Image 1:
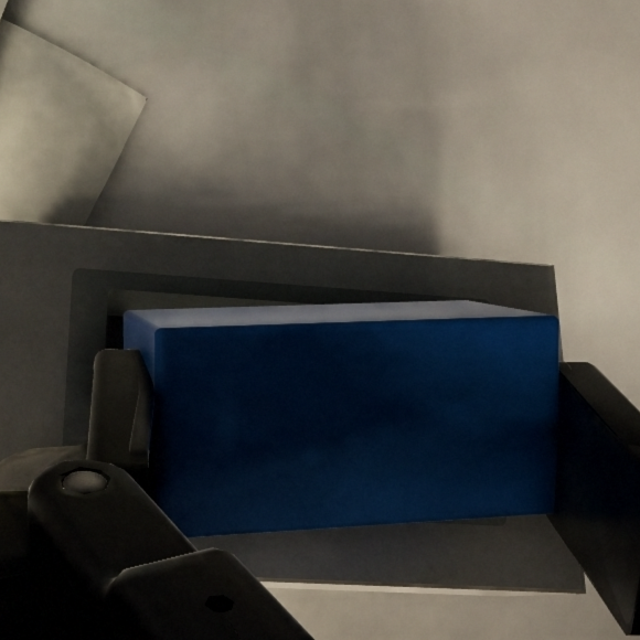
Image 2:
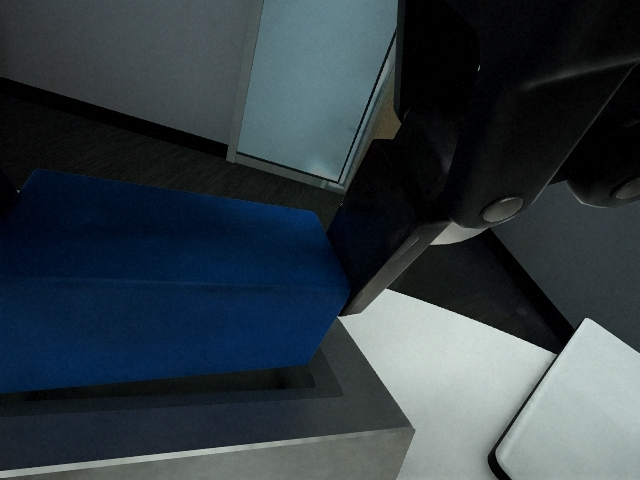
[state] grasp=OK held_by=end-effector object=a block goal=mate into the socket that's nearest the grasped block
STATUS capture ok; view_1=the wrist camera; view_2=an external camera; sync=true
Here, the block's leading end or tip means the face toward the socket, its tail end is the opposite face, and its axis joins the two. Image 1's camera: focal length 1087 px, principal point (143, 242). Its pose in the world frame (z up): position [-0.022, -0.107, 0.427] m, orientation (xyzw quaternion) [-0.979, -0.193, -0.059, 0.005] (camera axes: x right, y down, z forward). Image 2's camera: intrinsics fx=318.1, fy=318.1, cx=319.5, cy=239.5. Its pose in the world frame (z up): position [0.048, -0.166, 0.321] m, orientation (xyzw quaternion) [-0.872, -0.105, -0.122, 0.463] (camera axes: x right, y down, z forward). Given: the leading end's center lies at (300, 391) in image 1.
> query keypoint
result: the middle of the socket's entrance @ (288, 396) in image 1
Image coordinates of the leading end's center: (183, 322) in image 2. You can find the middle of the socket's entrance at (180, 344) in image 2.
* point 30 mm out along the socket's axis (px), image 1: (346, 357)
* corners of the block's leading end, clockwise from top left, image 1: (121, 309), (468, 299), (468, 468), (123, 488)
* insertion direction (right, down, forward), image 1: [-0.16, 0.32, 0.93]
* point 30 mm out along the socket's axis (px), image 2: (196, 231)
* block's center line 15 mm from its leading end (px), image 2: (193, 279)
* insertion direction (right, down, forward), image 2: [-0.24, 0.94, 0.25]
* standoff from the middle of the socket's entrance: 6.6 mm
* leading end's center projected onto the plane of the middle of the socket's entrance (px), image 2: (180, 345)
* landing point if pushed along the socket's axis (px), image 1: (289, 399)

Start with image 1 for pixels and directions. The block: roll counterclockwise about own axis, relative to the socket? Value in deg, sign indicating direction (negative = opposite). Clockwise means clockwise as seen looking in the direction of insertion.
6

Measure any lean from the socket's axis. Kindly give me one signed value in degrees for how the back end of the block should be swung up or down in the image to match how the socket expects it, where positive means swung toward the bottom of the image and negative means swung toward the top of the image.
-21°

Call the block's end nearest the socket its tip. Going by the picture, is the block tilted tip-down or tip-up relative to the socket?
tip-up

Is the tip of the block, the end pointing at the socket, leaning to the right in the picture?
No

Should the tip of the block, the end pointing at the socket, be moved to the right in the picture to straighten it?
Yes
